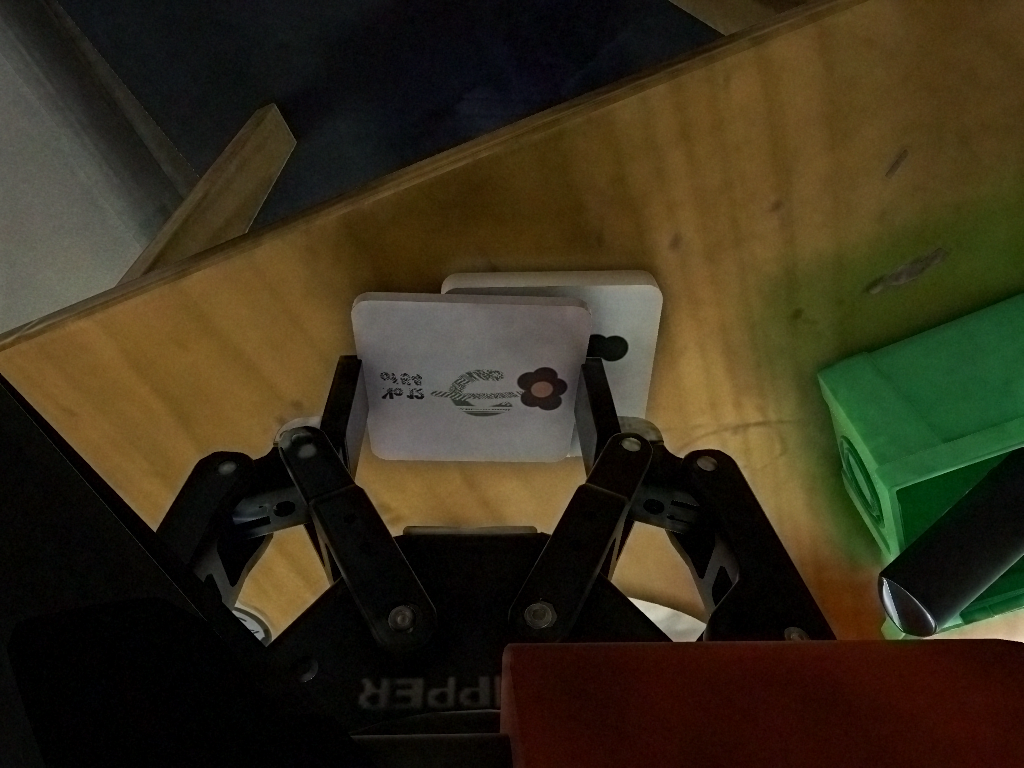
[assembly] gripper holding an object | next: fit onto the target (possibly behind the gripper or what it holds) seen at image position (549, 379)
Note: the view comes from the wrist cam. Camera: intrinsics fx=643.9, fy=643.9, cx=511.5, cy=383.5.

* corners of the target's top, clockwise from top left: [439, 285], [669, 284], [638, 456], [448, 459]
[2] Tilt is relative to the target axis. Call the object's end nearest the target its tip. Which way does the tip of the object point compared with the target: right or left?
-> Right
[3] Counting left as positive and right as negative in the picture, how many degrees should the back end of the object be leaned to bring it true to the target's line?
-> -2°
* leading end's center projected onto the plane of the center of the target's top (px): [472, 369]
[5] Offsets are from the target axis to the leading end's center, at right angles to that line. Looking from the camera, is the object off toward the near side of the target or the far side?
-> Near side
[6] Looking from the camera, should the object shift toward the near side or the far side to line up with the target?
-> Far side
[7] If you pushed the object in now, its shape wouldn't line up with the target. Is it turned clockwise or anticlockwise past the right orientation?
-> It's turned clockwise past it.
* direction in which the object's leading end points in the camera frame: [-0.03, -0.70, 0.72]
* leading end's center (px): [472, 382]
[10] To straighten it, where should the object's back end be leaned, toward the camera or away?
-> It should be leaned toward the camera.
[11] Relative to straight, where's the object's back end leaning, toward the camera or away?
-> It's leaning away from the camera.
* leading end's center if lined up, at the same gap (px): [551, 392]
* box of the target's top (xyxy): [439, 284, 669, 459]
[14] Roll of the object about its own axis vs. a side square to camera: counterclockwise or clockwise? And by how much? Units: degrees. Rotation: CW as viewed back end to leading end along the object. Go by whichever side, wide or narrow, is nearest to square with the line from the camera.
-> 0°
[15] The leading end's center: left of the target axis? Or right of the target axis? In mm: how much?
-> left, 25.5 mm
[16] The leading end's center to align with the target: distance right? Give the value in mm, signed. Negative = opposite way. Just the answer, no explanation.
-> +25.5
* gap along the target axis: 7.6 mm
